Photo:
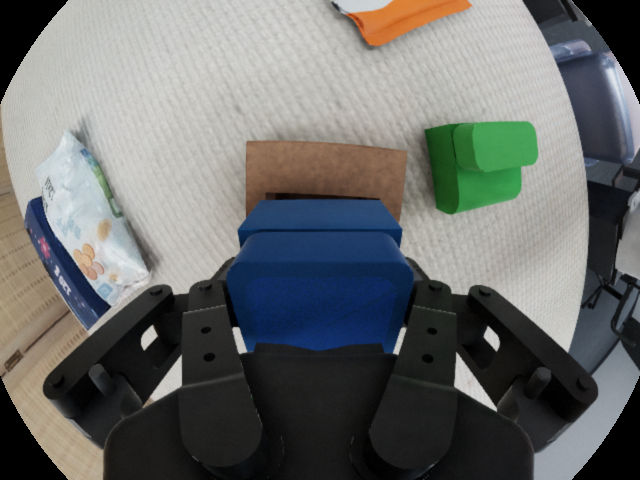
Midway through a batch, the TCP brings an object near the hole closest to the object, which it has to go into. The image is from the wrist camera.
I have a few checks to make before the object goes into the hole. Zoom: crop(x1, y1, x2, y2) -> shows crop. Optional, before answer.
crop(190, 150, 440, 400)
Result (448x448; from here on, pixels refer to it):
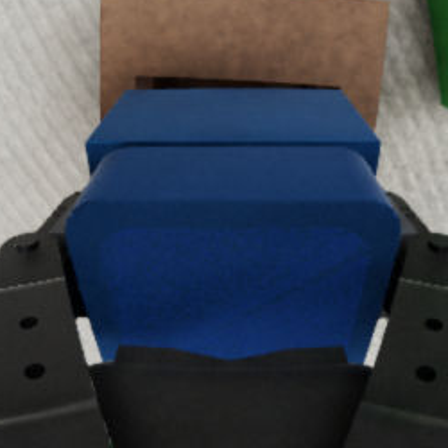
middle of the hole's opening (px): (233, 177)
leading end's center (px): (233, 185)
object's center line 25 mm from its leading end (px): (233, 232)
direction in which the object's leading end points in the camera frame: [0.00, -0.44, 0.90]
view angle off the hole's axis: 21 deg
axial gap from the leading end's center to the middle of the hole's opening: 7.3 mm
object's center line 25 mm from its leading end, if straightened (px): (235, 222)
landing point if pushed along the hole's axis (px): (233, 177)

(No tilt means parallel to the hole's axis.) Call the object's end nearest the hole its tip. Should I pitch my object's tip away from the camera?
Yes.

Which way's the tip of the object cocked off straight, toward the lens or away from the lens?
Toward

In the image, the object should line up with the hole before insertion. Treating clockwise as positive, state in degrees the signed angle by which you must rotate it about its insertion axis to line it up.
+3°

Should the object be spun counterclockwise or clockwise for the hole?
Clockwise
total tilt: 7 deg
